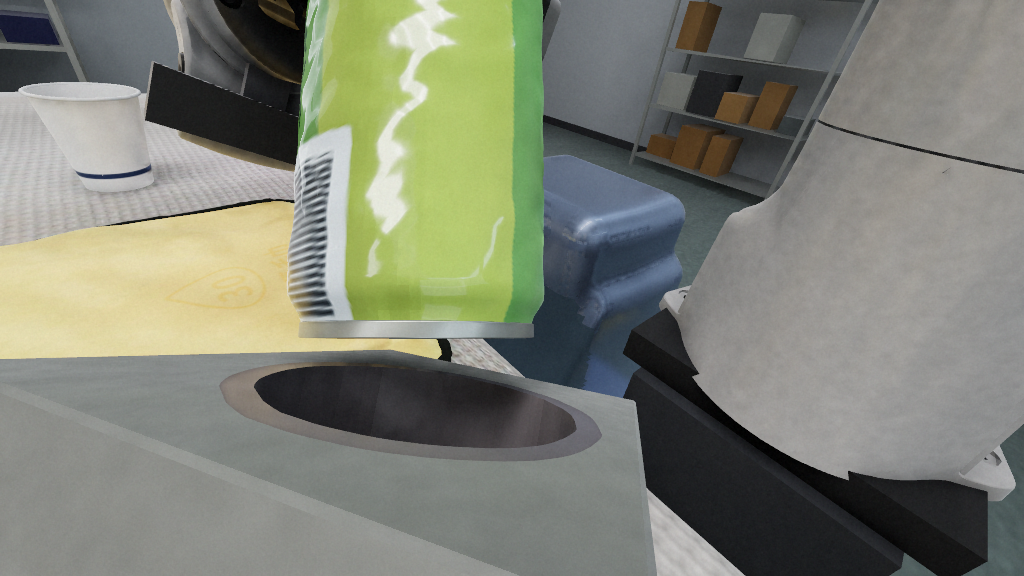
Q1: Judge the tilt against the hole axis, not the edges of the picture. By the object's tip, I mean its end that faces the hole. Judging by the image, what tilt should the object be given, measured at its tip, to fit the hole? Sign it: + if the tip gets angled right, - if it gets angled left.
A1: -9°
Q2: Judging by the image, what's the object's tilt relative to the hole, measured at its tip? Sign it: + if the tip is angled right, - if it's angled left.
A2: 9°
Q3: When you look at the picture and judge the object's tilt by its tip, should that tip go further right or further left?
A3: The tip should go further left.
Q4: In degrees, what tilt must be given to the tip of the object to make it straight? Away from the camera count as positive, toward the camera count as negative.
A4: +3°
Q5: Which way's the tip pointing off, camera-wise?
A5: Toward the camera.
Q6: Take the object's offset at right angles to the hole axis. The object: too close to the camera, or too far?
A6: Too far
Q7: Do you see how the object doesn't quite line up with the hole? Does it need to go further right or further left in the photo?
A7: It needs to go further right.
